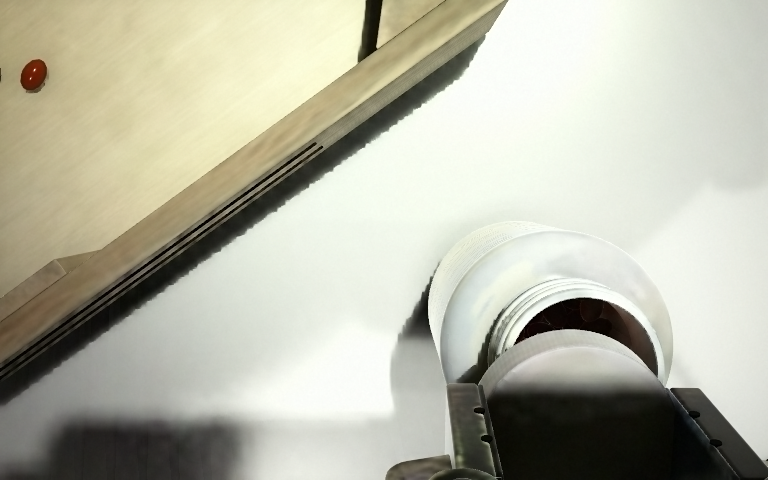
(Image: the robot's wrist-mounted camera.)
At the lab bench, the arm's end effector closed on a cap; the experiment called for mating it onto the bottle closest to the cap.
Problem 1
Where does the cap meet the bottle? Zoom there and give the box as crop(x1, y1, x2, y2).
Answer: crop(430, 150, 760, 480)
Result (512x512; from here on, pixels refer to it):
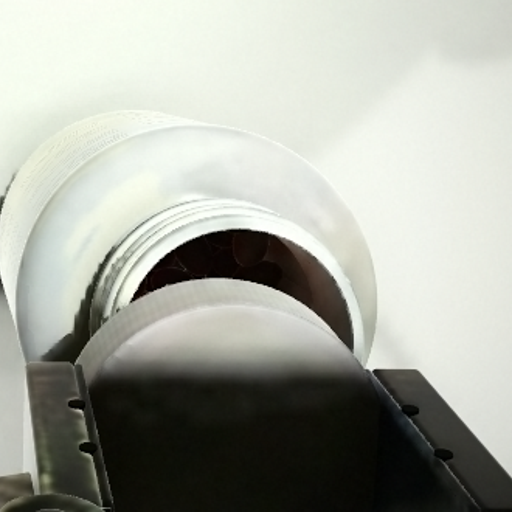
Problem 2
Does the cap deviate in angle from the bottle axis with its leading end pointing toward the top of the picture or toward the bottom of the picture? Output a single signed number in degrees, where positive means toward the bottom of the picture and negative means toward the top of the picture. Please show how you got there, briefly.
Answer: Leading end at (211, 424)
10 mm back along its center line: (228, 455)
If it were straight, that would be at (229, 448)
The difference has a component of 7.6 px toward the bottom of the picture
At about 7.91 px/mm, that's 7.6 / 7.91 = 1.0 mm
Its tail end leans asin(1.0 / 10) = 6° that way, so its leading end points toward the top of the picture
=> -6
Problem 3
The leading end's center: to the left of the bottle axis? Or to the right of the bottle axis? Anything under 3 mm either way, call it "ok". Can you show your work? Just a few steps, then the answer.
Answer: Leading end at (211, 424), bottle at (237, 343)
Gap along the axis ≈ 3.9 mm
Pushed straight on, it lands at (204, 416)
Its miss has a component of 31.5 px to the left
Scale that way ≈ 7.42 px/mm
Offset = 31.5 / 7.42 = 4.2 mm
=> Left
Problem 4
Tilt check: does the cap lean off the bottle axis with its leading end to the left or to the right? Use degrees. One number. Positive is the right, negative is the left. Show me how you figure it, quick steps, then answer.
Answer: Leading end at (211, 424)
10 mm back along its center line: (228, 455)
If it were straight, that would be at (229, 448)
The difference has a component of 0.9 px to the left
At about 8.06 px/mm, that's 0.9 / 8.06 = 0.1 mm
Its tail end leans asin(0.1 / 10) = 1° that way, so its leading end points to the right
=> 1
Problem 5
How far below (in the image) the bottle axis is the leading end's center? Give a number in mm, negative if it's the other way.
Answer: 9.9
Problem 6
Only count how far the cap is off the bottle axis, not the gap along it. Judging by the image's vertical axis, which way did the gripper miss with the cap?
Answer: Down
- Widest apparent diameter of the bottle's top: 258 px
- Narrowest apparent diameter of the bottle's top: 250 px
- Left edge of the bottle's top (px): (107, 343)
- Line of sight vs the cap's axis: 25°
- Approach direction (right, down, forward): [0.00, -0.07, 1.00]
